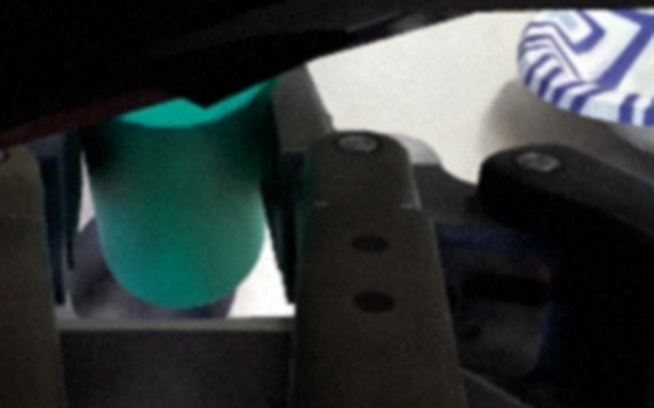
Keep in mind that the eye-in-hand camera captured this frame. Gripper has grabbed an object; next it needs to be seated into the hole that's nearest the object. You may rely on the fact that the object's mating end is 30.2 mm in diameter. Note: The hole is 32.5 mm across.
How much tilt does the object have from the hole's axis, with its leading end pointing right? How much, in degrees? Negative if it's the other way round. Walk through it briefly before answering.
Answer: Leading end at (182, 230)
30 mm back along its center line: (176, 146)
If it were straight, that would be at (197, 148)
The difference has a component of 21.0 px left
At about 6.28 px/mm, that's 21.0 / 6.28 = 3.3 mm
Its tail end leans asin(3.3 / 30) = 6° that way, so its leading end points right
Answer: 6
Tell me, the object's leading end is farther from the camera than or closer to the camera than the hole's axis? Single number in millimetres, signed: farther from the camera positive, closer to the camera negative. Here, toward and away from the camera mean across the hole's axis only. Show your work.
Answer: Leading end at (182, 230), hole at (152, 272)
Gap along the axis ≈ 14.2 mm
Pushed straight in, it lands at (177, 262)
Its miss has a component of 14.0 px farther from the camera
Scale that way ≈ 4.94 px/mm
Offset = 14.0 / 4.94 = 2.8 mm
Answer: 2.8
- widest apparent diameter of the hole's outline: 171 px
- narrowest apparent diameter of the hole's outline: 161 px
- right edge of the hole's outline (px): (237, 286)
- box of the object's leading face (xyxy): [100, 157, 265, 309]
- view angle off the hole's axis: 23°
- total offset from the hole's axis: 5.2 mm
